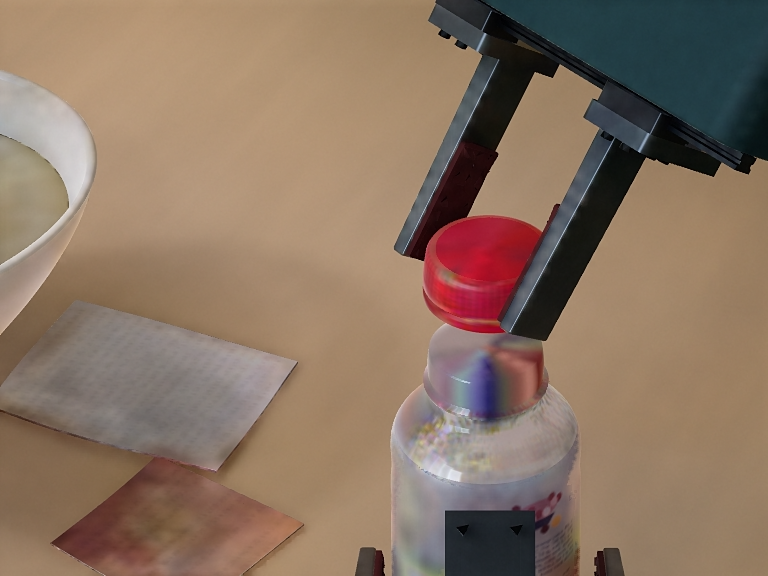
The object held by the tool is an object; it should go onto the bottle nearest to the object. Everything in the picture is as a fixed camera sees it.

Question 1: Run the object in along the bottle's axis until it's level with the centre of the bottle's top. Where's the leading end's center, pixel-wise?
(489, 344)
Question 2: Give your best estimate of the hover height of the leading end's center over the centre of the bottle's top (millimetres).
20
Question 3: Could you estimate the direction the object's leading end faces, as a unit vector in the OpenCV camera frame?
[0.01, 0.80, 0.59]
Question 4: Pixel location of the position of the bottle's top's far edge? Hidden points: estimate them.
(485, 312)
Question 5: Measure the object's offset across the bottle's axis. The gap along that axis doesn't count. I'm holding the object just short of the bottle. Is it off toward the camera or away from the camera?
It's off away from the camera.
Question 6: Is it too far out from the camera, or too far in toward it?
Too far out from the camera, 1 mm.
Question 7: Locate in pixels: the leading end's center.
(489, 293)
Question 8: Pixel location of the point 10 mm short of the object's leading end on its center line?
(489, 267)
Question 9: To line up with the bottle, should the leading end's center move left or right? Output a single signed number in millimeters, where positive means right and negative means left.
-1
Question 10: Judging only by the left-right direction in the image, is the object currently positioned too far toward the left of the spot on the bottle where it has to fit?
No
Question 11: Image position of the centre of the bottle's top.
(485, 346)
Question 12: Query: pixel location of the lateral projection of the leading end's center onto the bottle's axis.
(485, 295)
